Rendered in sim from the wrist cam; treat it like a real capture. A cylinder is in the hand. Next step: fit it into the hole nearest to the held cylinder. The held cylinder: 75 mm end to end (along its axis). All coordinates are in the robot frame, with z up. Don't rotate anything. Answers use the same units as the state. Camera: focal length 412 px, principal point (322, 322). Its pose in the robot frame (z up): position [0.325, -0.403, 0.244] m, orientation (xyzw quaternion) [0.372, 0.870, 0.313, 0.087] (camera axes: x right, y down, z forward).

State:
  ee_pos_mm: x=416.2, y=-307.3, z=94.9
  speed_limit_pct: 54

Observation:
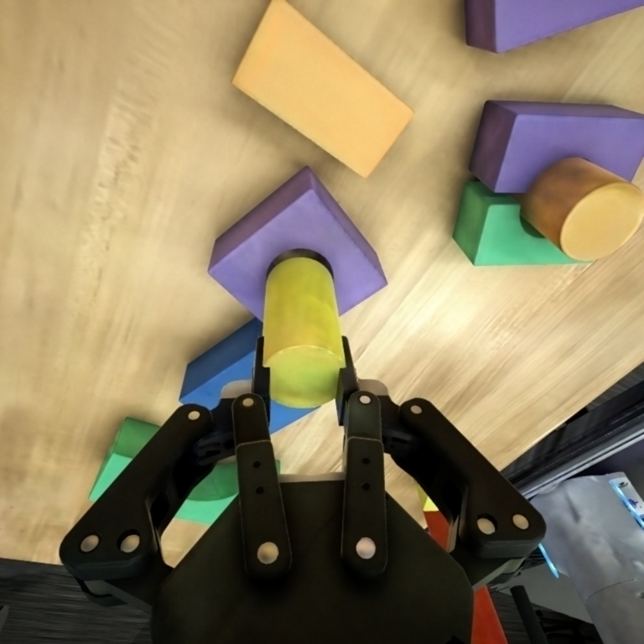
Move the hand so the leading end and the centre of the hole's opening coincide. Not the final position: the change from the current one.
x=-1.5, y=-1.0, z=-5.0
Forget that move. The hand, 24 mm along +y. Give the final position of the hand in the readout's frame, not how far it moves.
x=416.2, y=-283.3, z=94.9
